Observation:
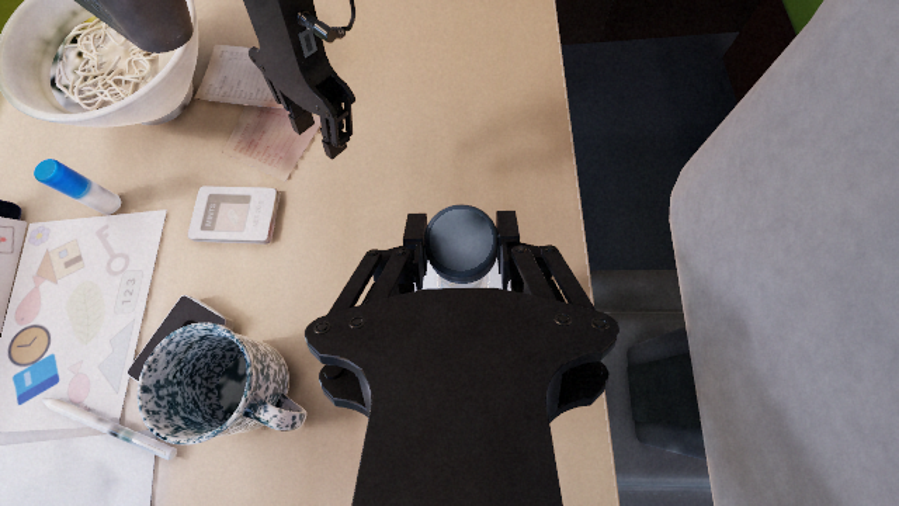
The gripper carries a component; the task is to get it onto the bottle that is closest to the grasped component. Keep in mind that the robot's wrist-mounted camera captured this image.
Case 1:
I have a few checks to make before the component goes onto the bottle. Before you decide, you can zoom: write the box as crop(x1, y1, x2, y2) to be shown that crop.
crop(380, 160, 570, 350)
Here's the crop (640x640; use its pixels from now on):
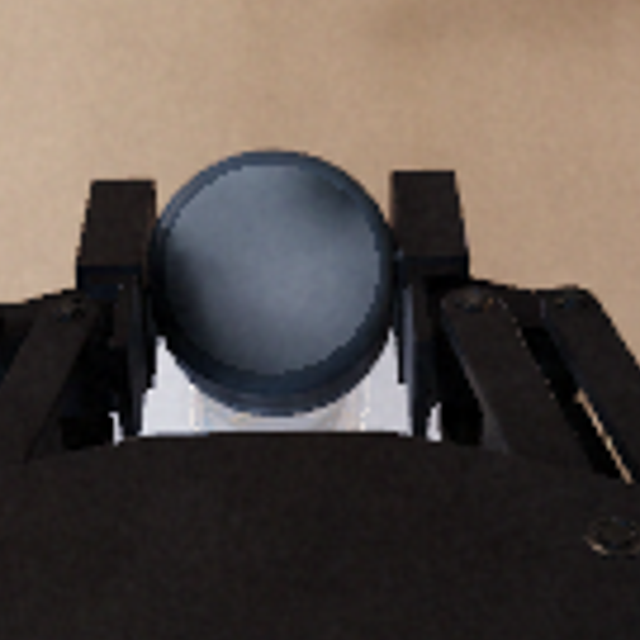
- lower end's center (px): x=276, y=299
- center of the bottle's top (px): x=271, y=370
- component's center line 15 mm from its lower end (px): x=271, y=272
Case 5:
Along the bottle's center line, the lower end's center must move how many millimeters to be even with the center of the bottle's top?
Unclear at this size: about 47 to 74 mm. A closer look would settle it.
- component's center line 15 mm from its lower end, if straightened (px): x=271, y=259
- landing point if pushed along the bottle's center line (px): x=288, y=413
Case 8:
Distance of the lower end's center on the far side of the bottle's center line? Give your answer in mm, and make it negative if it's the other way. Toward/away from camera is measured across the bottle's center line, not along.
-7.6
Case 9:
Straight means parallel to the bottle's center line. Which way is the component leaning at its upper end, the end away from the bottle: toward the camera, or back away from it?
Toward the camera
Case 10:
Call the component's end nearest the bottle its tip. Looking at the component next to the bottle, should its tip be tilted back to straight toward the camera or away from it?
Its tip should be tilted back toward the camera.
